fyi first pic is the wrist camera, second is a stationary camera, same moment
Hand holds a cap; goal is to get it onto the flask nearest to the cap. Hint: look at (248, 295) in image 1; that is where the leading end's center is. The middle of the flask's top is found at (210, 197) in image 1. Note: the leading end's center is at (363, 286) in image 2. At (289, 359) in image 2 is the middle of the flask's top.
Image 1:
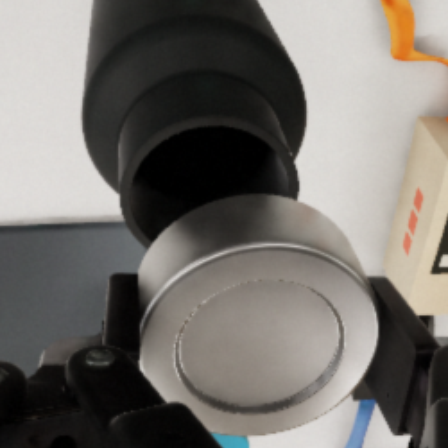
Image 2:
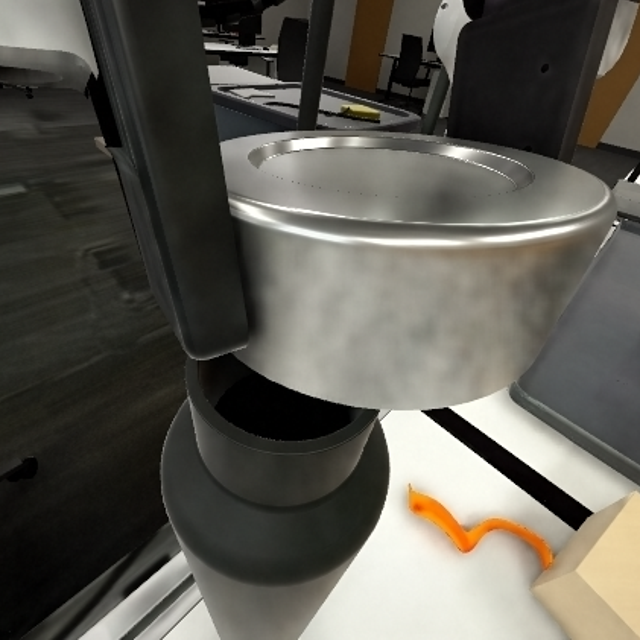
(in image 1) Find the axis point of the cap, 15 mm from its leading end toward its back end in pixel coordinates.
(256, 333)
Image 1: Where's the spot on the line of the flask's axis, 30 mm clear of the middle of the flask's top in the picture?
(223, 269)
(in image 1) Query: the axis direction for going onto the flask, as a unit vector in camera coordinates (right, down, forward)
[-0.02, -0.65, 0.76]
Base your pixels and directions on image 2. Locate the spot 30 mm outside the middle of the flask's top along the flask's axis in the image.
(300, 251)
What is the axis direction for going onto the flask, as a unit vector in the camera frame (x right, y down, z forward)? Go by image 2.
[-0.10, 0.76, 0.65]
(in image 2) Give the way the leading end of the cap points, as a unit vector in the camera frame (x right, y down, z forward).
[-0.03, 0.82, 0.58]
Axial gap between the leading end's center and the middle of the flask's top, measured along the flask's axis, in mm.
27 mm
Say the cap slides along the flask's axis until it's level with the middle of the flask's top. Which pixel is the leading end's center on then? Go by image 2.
(338, 379)
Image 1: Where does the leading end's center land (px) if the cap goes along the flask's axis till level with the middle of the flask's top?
(233, 229)
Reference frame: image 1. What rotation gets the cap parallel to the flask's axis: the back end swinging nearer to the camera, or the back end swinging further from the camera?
further
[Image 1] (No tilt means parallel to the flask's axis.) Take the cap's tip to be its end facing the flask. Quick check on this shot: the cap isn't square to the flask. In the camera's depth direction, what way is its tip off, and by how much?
Away from the camera, 7°
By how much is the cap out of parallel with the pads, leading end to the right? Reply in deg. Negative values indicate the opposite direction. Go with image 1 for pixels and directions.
0
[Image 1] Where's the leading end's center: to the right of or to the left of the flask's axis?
right
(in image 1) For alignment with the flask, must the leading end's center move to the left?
yes
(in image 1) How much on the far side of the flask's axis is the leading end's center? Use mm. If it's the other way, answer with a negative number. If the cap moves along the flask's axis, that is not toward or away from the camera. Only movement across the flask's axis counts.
12
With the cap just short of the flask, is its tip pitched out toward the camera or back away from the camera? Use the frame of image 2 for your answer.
Out toward the camera
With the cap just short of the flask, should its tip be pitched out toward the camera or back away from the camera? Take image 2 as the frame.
Back away from the camera
